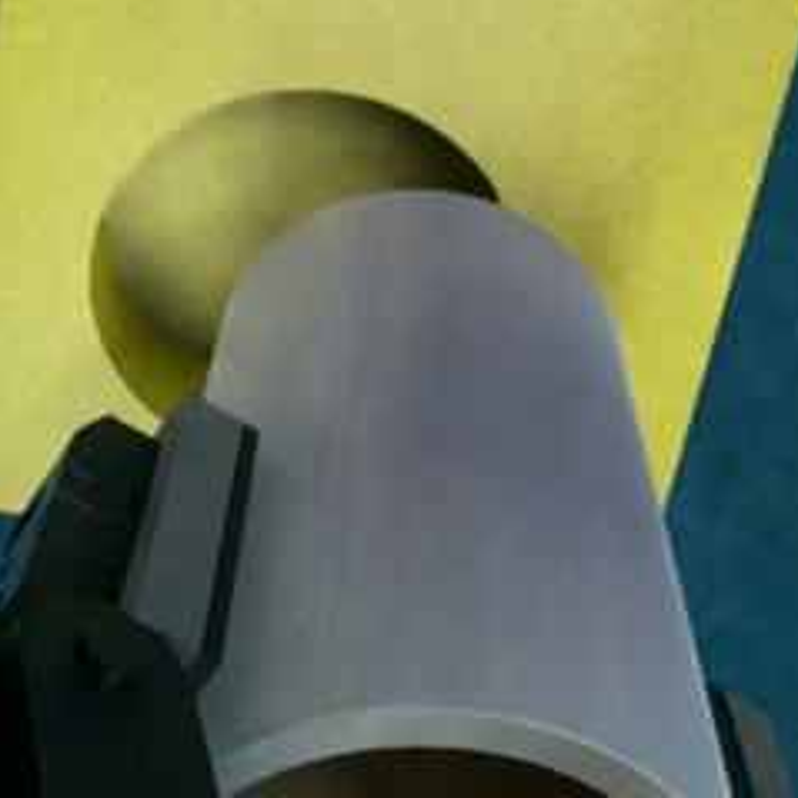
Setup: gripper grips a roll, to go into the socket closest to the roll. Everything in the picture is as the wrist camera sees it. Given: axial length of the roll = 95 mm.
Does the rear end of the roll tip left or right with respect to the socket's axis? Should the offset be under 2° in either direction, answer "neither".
left

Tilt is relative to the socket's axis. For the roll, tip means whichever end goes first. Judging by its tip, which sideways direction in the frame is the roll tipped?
Right

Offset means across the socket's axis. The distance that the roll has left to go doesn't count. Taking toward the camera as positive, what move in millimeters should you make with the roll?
7.6 mm

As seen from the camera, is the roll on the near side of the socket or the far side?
far
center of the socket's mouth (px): x=308, y=288
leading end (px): x=420, y=369
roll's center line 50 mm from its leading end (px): x=421, y=609
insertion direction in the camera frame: [-0.11, -0.37, 0.92]
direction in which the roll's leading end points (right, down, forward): [-0.03, -0.39, 0.92]
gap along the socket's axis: 11.1 mm
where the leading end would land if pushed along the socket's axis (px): x=412, y=331
